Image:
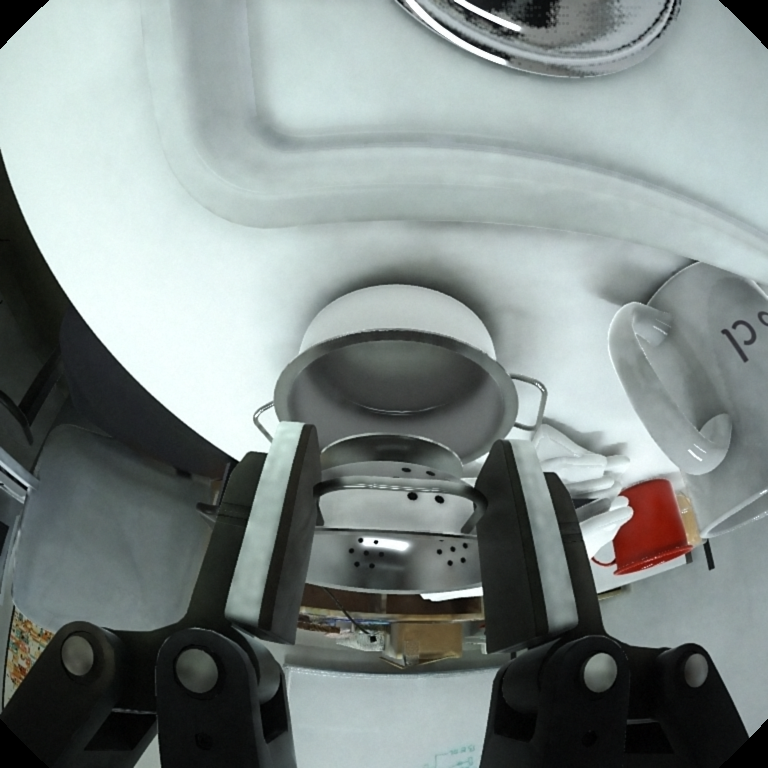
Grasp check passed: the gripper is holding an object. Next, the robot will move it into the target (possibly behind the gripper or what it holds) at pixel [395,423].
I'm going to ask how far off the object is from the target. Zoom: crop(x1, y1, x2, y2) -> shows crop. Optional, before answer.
crop(210, 260, 660, 710)
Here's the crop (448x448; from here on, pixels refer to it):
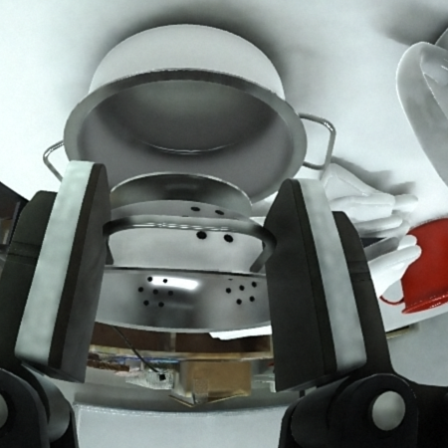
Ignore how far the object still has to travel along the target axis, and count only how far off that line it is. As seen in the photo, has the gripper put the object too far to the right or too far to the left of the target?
It has put it too far to the left.
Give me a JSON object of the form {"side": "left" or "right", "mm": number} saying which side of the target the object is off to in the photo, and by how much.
{"side": "left", "mm": 1.4}
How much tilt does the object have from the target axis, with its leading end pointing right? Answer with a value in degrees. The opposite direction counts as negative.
0
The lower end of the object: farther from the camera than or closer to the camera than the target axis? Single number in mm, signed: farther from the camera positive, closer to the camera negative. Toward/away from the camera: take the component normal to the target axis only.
4.6
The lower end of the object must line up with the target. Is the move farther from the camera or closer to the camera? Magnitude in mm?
Closer, 4.6 mm
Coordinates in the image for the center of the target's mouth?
(184, 162)
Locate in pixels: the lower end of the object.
(178, 211)
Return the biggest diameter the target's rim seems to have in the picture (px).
219 px
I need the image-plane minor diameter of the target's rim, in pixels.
129 px
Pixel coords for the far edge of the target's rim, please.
(181, 211)
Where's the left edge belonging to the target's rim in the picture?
(76, 157)
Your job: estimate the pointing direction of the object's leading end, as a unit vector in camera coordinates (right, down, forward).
[0.05, -0.75, 0.66]
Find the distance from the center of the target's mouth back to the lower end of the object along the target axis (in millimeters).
20.0 mm
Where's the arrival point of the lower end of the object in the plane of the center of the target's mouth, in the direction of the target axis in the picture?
(180, 168)
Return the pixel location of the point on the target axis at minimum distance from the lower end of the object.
(182, 206)
